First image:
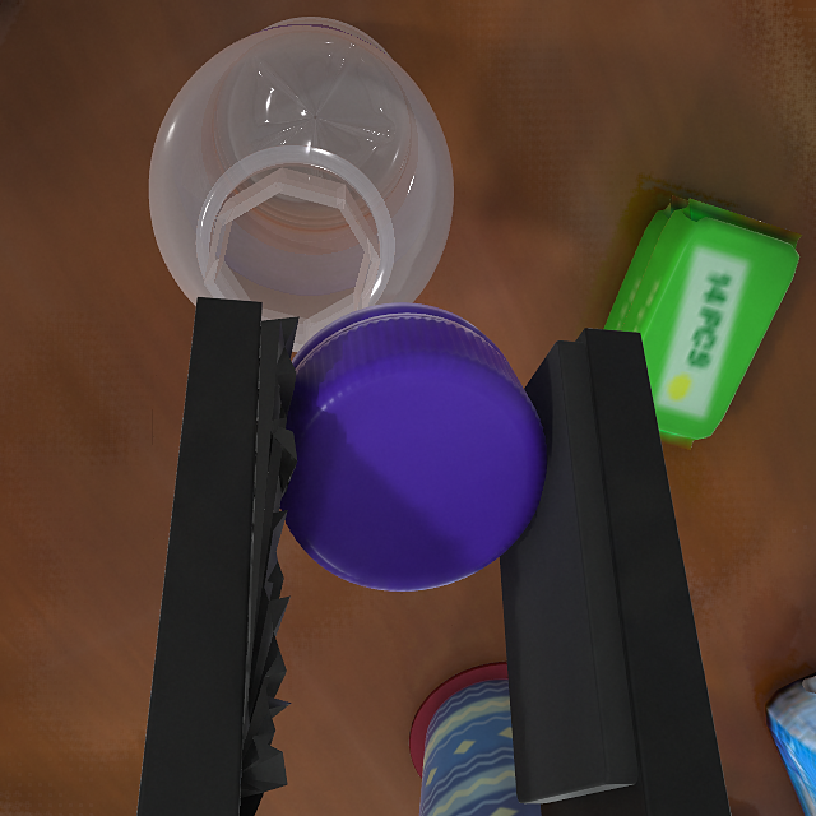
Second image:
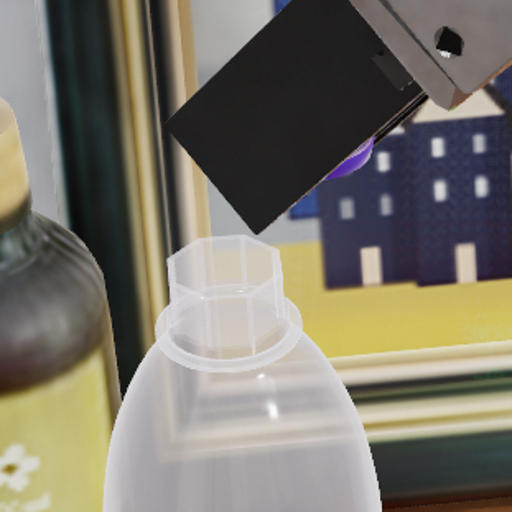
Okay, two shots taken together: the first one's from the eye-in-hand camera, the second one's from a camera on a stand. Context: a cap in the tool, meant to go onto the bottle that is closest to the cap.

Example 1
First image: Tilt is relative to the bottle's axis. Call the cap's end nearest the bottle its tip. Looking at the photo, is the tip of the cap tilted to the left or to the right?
To the left.
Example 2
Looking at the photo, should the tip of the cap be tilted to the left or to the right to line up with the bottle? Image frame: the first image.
To the right.
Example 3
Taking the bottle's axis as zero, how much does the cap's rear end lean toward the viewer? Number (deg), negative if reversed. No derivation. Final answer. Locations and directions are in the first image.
-4
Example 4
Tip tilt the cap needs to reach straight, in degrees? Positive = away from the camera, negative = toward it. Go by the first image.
+4°
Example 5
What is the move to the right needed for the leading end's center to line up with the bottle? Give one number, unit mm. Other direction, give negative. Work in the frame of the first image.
-13
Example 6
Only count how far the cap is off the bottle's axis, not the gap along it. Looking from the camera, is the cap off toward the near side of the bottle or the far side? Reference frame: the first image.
Far side
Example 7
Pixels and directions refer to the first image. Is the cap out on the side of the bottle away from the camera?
Yes
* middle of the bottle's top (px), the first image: [291, 271]
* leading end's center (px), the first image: [395, 416]
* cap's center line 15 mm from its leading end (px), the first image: [415, 478]
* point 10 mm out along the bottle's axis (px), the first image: [288, 290]
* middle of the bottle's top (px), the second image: [224, 266]
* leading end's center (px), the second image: [298, 144]
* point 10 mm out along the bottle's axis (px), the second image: [221, 226]
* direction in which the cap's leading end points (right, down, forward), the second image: [-0.06, 0.85, 0.52]
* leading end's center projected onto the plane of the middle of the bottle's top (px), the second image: [304, 245]
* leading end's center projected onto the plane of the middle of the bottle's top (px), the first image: [385, 351]
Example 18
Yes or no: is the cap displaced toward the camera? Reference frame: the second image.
No
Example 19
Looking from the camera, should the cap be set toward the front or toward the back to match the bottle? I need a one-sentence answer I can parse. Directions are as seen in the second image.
It should be set toward the front.
